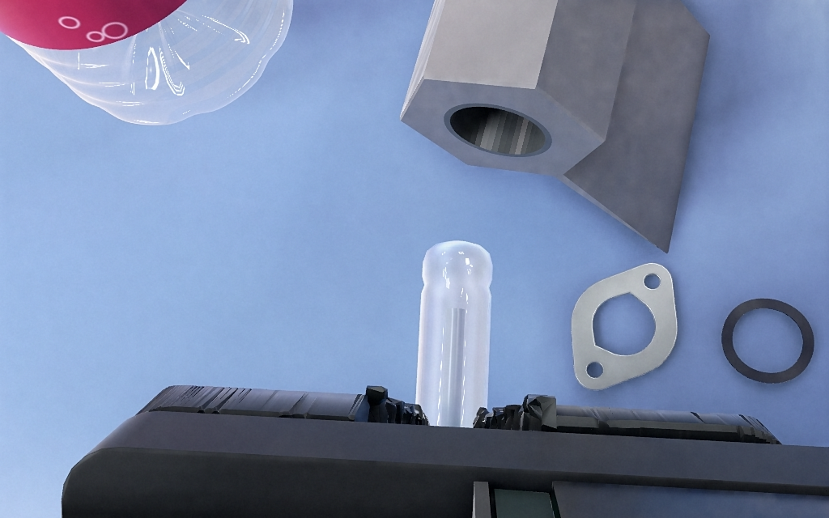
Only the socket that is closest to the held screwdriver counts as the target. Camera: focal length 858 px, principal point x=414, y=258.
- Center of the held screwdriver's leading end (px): x=458, y=242
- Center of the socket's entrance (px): x=497, y=131
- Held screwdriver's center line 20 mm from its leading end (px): x=453, y=355
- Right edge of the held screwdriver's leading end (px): x=486, y=243
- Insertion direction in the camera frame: [0.26, -0.93, 0.27]
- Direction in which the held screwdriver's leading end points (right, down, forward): [0.05, -0.98, 0.17]
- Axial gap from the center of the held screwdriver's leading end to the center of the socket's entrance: 19 mm
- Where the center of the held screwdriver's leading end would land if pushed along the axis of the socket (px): x=483, y=147
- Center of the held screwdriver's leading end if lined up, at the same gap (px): x=471, y=230
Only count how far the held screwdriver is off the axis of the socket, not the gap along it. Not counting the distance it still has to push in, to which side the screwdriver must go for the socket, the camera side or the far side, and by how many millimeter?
To the camera side, 8 mm.
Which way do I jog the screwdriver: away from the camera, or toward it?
toward
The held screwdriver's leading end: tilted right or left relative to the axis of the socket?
Left
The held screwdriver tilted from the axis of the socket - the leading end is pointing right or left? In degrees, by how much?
Left, 12°
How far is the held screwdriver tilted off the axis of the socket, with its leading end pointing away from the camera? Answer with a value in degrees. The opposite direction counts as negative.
-6
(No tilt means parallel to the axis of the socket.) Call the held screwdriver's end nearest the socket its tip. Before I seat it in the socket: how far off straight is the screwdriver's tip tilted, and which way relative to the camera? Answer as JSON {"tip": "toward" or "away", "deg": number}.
{"tip": "toward", "deg": 6}
